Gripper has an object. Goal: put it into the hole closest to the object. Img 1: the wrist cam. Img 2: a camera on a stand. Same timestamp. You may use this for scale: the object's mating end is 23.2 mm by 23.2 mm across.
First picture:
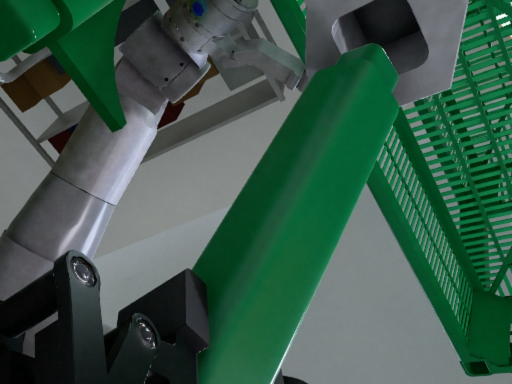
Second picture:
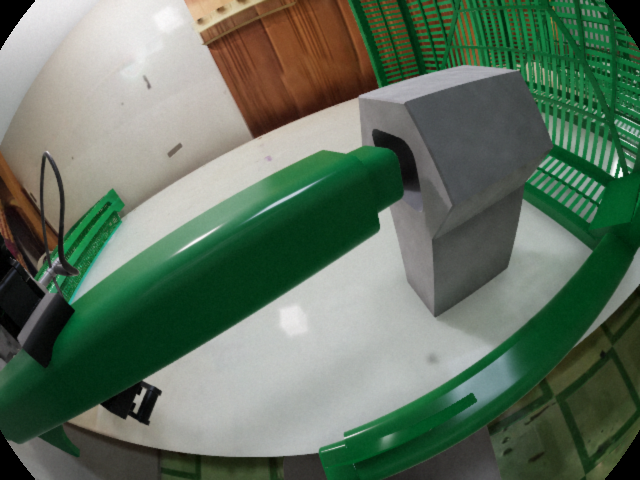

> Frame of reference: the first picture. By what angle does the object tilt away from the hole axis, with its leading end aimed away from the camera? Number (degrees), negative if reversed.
-14
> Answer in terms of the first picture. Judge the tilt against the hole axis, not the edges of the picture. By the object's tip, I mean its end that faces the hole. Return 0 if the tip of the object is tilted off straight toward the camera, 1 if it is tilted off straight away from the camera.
0
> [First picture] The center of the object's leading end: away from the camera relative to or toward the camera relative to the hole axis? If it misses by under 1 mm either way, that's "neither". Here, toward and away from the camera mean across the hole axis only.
away
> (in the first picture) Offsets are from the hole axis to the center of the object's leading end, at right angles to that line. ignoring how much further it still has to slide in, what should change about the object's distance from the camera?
make it closer
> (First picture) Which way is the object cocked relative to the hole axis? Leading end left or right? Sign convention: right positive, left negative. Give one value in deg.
8
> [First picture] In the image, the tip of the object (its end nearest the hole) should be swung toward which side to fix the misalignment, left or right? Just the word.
left
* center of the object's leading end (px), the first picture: x=369, y=67
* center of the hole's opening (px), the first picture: x=379, y=42
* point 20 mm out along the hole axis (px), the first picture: x=371, y=69
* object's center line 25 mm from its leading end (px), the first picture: x=341, y=118
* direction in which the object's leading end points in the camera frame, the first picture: [0.44, -0.73, 0.53]
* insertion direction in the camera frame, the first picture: [0.28, -0.61, 0.74]
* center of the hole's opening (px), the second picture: x=396, y=169
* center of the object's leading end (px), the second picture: x=383, y=170
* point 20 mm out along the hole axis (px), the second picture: x=343, y=194
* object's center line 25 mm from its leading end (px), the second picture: x=314, y=208
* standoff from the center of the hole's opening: 7 mm
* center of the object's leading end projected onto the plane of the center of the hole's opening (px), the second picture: x=401, y=162
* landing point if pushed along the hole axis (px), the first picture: x=372, y=58
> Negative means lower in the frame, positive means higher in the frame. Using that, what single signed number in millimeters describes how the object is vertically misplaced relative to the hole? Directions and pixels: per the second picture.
+1 mm
